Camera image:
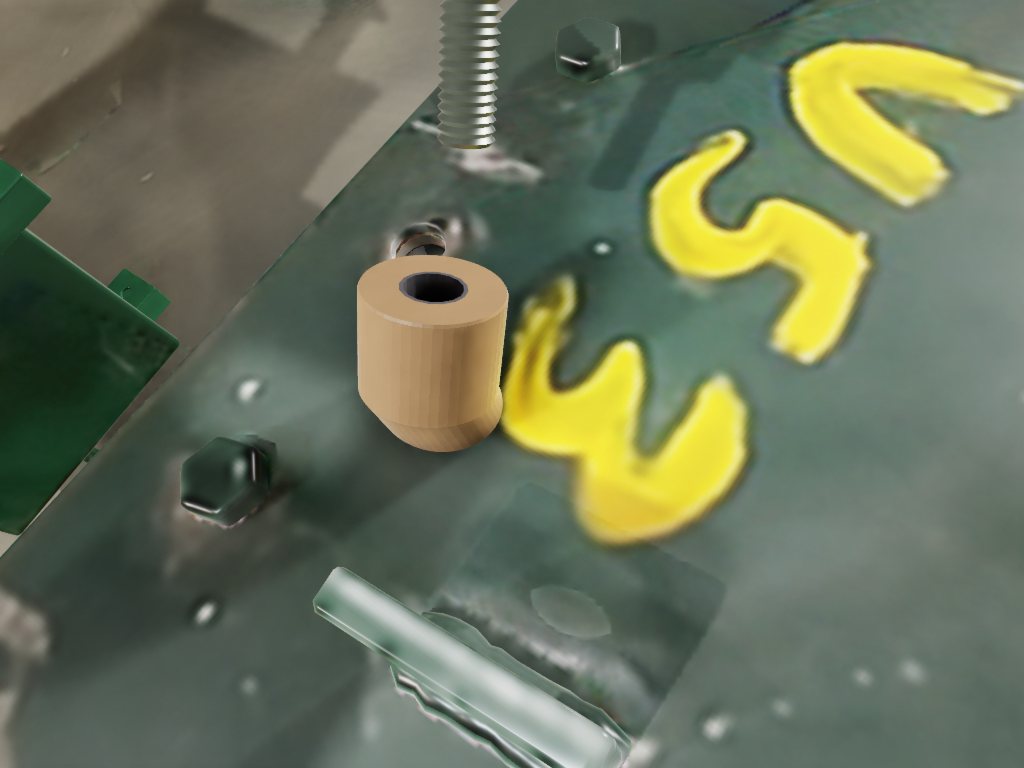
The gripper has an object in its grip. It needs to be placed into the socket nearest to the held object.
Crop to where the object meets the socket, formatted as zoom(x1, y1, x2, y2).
zoom(50, 0, 590, 540)
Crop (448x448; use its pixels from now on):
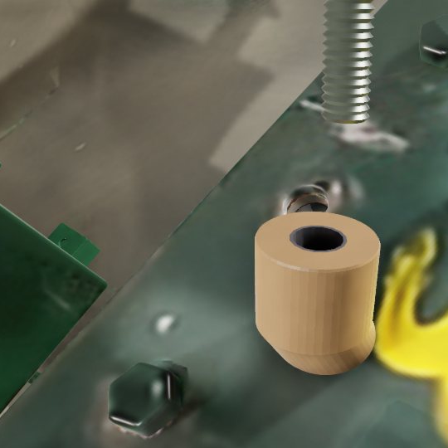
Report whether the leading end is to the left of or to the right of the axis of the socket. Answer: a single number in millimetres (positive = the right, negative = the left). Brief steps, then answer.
Leading end at x=345, y=119, socket at x=318, y=238
Gap along the axis ≈ 27.2 mm
Pushed straight in, it lands at x=336, y=244
Its miss has a component of 18.9 px to the right
Scale that way ≈ 4.63 px/mm
Offset = 18.9 / 4.63 = 4.1 mm
Answer: 4.1
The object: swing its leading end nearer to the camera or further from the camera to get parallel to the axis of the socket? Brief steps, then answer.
If it were straight, the object would be seen about 72° from end-on
It's seen about 78° from end-on
Its rear end leans 78 - 72 = 6° further from the camera, so its leading end points nearer to the camera
Answer: Further
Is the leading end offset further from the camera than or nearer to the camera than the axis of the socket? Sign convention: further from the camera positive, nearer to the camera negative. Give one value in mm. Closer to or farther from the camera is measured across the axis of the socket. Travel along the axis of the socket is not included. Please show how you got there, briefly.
Leading end at x=345, y=119, socket at x=318, y=238
Gap along the axis ≈ 27.2 mm
Pushed straight in, it lands at x=336, y=244
Its miss has a component of 4.5 px nearer to the camera
Scale that way ≈ 2.16 px/mm
Offset = 4.5 / 2.16 = 2.1 mm
Answer: -2.1
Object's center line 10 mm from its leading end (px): x=346, y=64
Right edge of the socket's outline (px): x=343, y=240
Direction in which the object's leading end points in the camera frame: [-0.06, 0.87, 0.48]
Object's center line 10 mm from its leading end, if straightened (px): x=348, y=65
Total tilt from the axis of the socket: 6°
